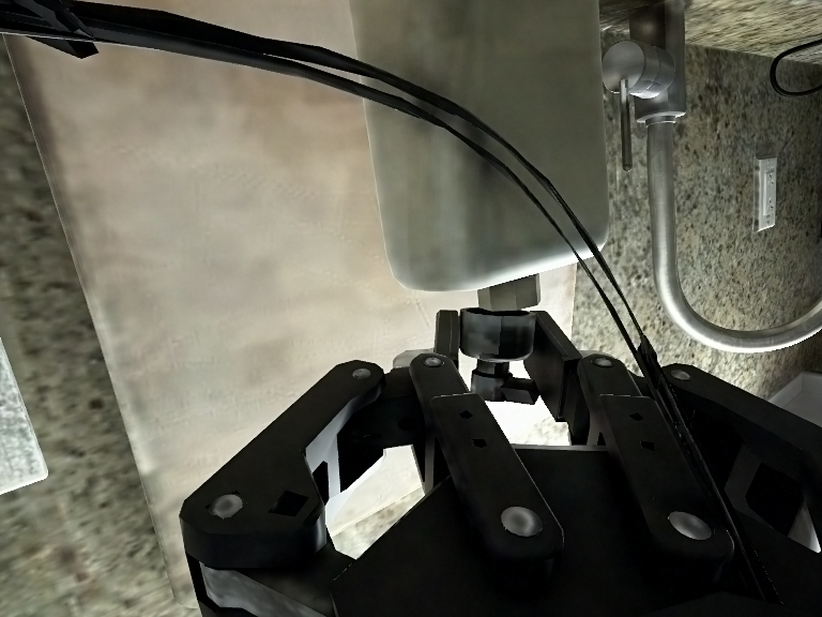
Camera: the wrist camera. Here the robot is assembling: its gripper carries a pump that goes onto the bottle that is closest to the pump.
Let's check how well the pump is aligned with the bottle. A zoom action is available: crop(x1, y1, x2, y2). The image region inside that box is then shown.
crop(410, 250, 600, 440)
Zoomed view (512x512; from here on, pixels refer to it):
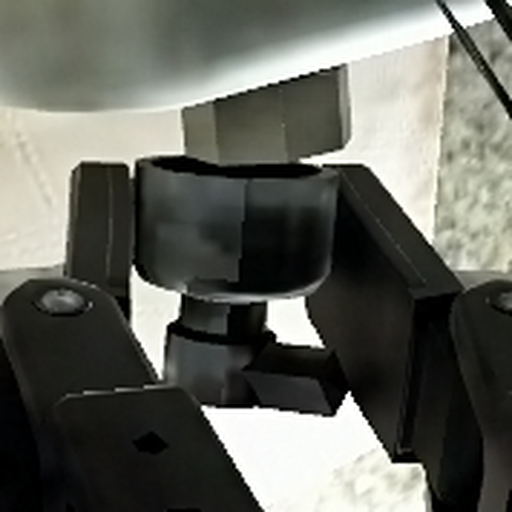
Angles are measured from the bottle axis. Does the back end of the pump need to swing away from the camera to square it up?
Yes
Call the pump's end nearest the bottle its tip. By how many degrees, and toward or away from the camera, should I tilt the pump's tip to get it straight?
5 degrees, toward the camera.
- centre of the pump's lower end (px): (235, 162)
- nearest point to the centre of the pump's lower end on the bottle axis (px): (271, 174)
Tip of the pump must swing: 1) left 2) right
1
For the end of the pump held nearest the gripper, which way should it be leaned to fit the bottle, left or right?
right
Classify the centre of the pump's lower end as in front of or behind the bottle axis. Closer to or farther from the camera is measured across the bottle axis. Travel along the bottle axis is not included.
behind
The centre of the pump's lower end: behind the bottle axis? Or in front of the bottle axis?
behind
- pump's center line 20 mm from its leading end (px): (222, 315)
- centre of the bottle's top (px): (268, 145)
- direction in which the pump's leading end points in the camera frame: [0.05, -0.99, -0.15]
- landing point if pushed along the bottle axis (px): (232, 134)
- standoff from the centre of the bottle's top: 3.6 mm
